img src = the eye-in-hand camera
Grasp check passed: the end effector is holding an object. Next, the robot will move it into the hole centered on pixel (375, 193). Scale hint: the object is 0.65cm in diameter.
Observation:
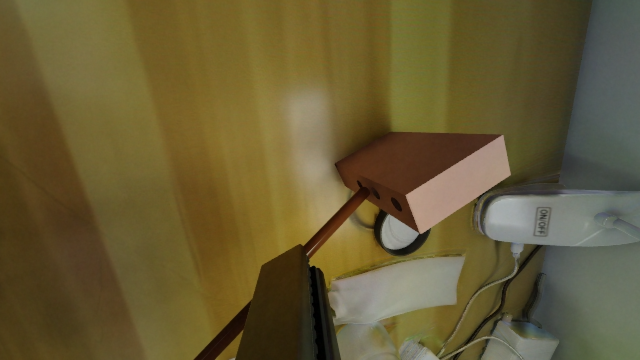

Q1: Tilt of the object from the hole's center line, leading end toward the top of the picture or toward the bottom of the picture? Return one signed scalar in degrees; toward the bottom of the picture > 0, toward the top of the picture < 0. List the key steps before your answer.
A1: Leading end at x=366, y=190
50 mm back along its center line: x=304, y=255
If it were straight, that would be at x=289, y=236
The difference has a component of 23.0 px toward the bottom of the picture
At about 2.0 px/mm, that's 23.0 / 2.0 = 11.5 mm
Its tail end leans asin(11.5 / 50) = 13° that way, so its leading end points toward the top of the picture
Final answer: -13
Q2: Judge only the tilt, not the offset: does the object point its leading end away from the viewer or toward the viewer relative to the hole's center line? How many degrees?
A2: away, 15 degrees
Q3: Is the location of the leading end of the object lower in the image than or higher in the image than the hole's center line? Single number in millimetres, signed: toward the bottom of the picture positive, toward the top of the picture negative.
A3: -4.2
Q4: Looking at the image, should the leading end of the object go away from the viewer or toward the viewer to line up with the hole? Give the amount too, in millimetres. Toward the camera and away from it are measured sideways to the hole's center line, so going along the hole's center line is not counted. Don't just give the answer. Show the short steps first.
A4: Leading end at x=366, y=190, hole at x=375, y=193
Gap along the axis ≈ 1.5 mm
Pushed straight in, it lands at x=368, y=188
Its miss has a component of 3.7 px away from the viewer
Scale that way ≈ 0.55 px/mm
Offset = 3.7 / 0.55 = 6.7 mm
Final answer: toward, 6.7 mm
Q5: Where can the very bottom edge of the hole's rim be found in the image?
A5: x=379, y=199
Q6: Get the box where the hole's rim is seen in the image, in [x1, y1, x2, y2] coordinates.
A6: [371, 187, 380, 199]
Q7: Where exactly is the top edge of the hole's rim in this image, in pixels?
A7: x=371, y=187
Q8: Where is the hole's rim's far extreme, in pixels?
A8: x=373, y=194
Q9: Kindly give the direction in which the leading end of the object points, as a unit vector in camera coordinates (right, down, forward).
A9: [0.68, -0.61, 0.41]
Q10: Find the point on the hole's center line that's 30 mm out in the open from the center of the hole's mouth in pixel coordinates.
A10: x=328, y=222
